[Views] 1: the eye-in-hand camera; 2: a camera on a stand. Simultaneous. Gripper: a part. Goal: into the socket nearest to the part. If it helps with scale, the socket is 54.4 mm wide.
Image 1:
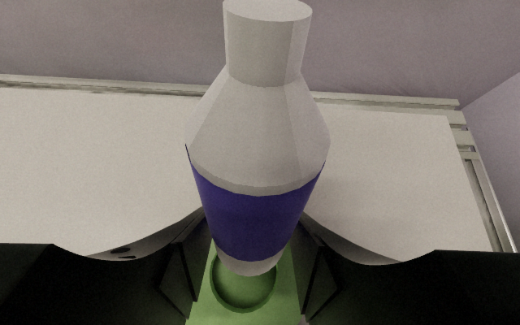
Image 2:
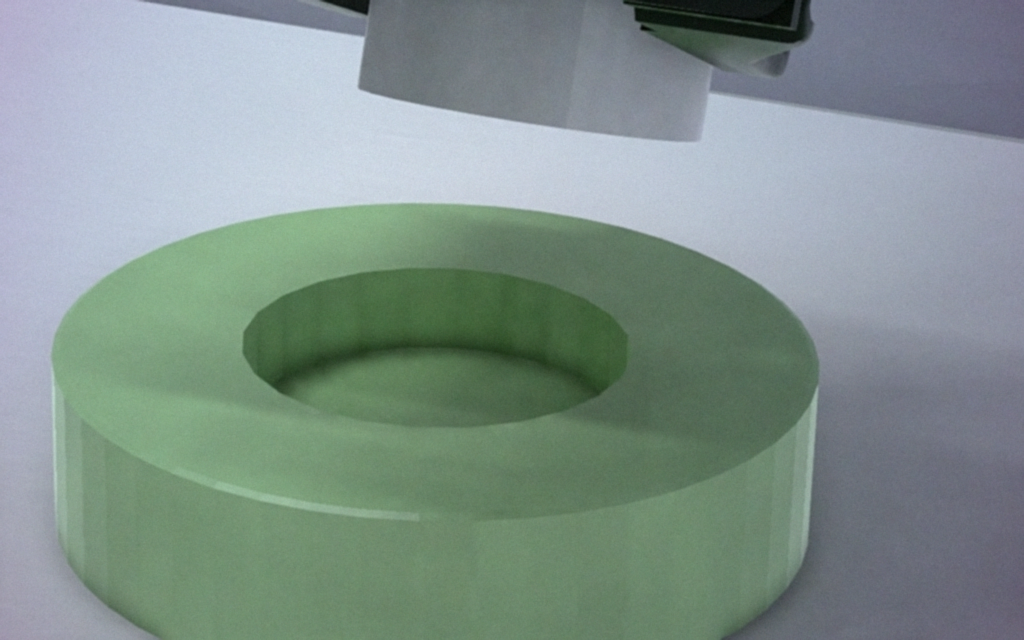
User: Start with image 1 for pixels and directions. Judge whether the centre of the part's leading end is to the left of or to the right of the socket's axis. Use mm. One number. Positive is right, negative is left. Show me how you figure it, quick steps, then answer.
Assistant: Leading end at (250, 238), socket at (244, 272)
Gap along the axis ≈ 26.6 mm
Pushed straight in, it lands at (250, 239)
Its miss has a component of 5.3 px right
Scale that way ≈ 1.23 px/mm
Offset = 5.3 / 1.23 = 4.3 mm
So: 4.3
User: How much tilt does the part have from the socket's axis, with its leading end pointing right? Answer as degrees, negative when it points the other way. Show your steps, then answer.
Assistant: Leading end at (250, 238)
50 mm back along its center line: (252, 204)
If it were straight, that would be at (250, 235)
The difference has a component of 2.0 px right
At about 1.92 px/mm, that's 2.0 / 1.92 = 1.0 mm
Its back end leans asin(1.0 / 50) = 1° that way, so its leading end points left
So: -1
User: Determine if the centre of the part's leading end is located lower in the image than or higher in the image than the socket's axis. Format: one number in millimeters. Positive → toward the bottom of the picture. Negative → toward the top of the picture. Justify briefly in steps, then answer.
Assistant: Leading end at (250, 238), socket at (244, 272)
Gap along the axis ≈ 26.6 mm
Pushed straight in, it lands at (250, 239)
Its miss has a component of 33.2 px toward the top of the picture
Scale that way ≈ 1.34 px/mm
Offset = 33.2 / 1.34 = 24.8 mm
So: -24.8
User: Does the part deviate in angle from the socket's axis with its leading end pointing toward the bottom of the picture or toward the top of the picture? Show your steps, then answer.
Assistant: Leading end at (250, 238)
50 mm back along its center line: (252, 204)
If it were straight, that would be at (250, 235)
The difference has a component of 31.5 px toward the top of the picture
At about 1.97 px/mm, that's 31.5 / 1.97 = 16.0 mm
Its back end leans asin(16.0 / 50) = 19° that way, so its leading end points toward the bottom of the picture
So: Down
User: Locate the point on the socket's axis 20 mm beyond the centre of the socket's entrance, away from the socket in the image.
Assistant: (243, 275)
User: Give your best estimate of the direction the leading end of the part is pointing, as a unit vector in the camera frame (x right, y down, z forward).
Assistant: [-0.06, 0.64, 0.77]
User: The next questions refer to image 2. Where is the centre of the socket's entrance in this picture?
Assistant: (436, 344)
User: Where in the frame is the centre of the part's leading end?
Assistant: (528, 113)
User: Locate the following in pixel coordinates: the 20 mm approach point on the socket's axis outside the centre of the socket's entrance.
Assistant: (439, 212)
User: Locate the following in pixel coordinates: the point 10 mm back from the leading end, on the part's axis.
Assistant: (539, 44)
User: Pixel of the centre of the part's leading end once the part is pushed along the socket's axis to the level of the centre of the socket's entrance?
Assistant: (523, 284)
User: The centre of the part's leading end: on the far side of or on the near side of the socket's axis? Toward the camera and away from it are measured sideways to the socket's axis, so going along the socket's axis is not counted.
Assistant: Far side
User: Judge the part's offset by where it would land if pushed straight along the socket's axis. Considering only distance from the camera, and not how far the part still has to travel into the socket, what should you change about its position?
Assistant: Move it closer to the camera
